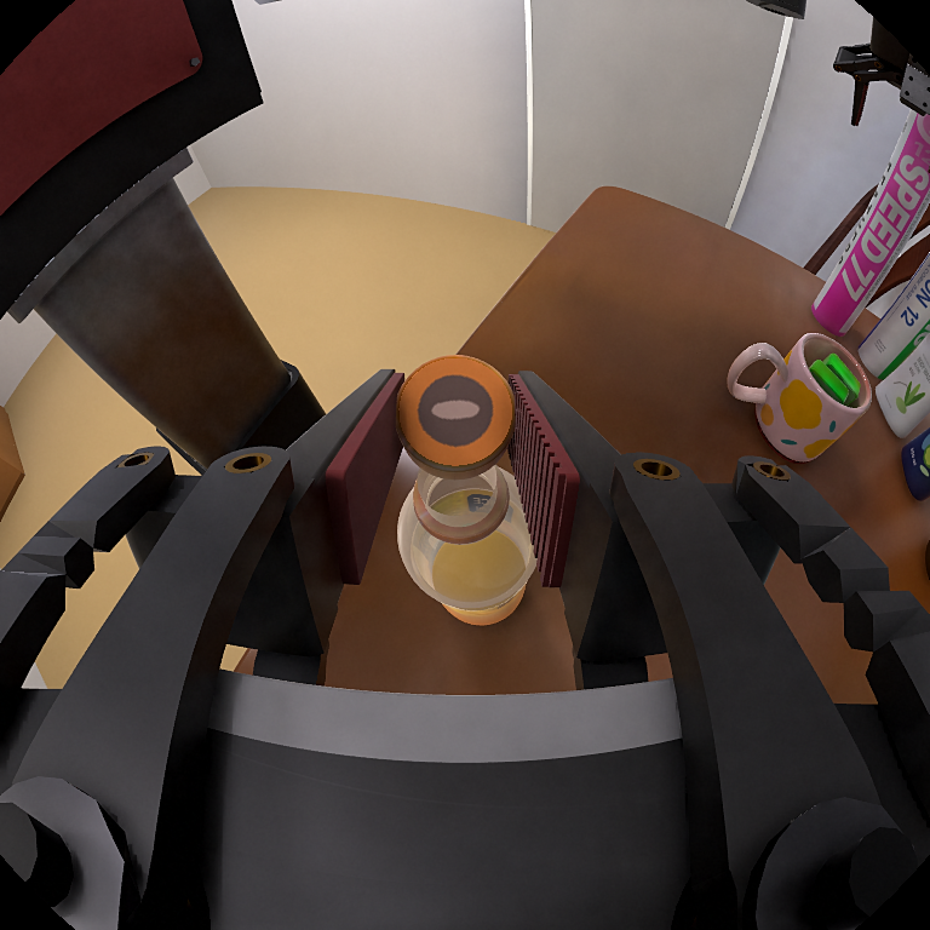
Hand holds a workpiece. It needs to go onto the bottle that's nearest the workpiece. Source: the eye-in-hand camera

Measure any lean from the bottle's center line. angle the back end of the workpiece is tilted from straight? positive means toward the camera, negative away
+17°
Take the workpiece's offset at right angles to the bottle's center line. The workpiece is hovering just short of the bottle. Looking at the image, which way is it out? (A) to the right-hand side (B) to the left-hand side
A
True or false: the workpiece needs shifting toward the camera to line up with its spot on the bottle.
True
